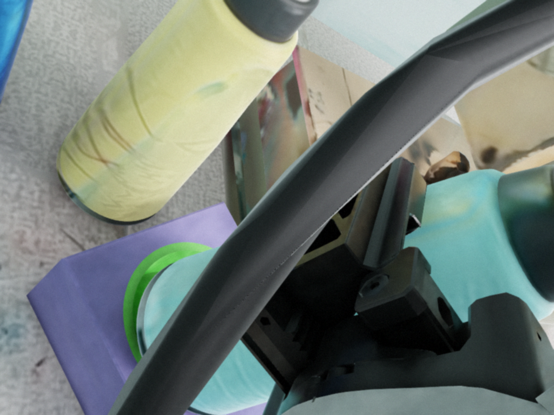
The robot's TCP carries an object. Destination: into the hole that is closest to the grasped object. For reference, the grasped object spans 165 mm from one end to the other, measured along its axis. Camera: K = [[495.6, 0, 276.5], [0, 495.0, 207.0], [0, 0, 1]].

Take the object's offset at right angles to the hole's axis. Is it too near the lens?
Yes
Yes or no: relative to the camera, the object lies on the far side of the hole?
No
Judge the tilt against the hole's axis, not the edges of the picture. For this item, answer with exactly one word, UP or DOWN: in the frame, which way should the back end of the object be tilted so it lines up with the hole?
UP
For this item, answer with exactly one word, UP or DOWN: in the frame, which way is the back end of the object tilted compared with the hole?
DOWN
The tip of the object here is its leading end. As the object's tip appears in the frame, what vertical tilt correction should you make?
Tip tilted down
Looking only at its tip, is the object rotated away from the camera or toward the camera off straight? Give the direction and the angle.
Toward the camera, 3°
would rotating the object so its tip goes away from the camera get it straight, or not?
yes
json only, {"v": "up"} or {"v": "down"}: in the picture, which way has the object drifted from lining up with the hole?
{"v": "down"}
